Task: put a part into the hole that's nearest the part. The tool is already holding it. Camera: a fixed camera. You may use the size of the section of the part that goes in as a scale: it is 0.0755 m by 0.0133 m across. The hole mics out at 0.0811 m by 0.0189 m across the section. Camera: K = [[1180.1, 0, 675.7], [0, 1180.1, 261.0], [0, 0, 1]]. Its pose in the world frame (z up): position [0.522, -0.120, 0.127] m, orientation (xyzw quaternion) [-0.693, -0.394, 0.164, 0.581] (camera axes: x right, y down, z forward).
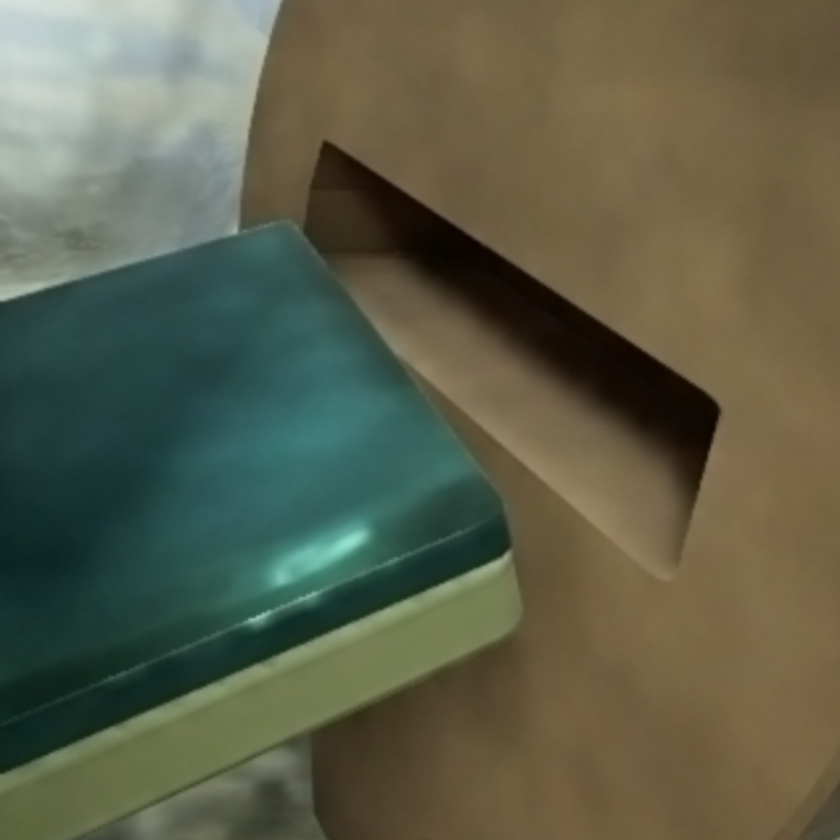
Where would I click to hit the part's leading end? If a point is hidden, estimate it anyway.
(387, 376)

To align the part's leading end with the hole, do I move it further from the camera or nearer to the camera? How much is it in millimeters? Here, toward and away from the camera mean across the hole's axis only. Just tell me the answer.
1 mm further

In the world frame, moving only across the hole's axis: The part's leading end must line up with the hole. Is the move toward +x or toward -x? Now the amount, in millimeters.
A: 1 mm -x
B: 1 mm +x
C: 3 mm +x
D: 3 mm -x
D

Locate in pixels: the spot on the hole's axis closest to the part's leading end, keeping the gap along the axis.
(380, 323)

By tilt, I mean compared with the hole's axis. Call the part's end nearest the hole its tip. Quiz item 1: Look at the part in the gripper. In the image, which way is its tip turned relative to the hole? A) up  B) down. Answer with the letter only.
A

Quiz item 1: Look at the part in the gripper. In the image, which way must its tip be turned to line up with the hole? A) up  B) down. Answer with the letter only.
B

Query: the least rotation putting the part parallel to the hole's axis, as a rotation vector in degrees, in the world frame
[-22, 0, 9]

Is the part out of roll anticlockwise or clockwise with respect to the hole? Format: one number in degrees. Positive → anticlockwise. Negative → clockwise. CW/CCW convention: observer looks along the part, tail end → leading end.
3

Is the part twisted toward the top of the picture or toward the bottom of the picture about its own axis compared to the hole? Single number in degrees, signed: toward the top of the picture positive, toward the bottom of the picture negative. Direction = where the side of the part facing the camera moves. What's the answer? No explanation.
3

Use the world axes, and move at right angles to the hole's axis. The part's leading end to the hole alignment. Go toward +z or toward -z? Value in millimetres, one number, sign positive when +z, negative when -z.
5

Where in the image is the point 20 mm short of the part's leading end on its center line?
(191, 446)

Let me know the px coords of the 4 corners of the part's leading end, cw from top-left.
(288, 213), (516, 503), (542, 630), (312, 302)

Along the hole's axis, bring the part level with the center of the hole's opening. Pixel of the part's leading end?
(467, 369)

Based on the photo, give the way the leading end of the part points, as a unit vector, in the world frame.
[0.16, 0.92, 0.37]

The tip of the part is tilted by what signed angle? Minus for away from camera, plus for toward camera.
+18°

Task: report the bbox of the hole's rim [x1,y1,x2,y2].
[301, 151, 720, 573]

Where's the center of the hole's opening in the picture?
(460, 319)

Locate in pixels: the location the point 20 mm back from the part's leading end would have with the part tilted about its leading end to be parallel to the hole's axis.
(194, 393)

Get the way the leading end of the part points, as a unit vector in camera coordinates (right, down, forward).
[0.86, -0.30, 0.41]

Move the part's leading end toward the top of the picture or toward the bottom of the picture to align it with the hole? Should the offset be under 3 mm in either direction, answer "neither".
Up

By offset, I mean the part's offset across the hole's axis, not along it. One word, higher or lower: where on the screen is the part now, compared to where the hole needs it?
lower
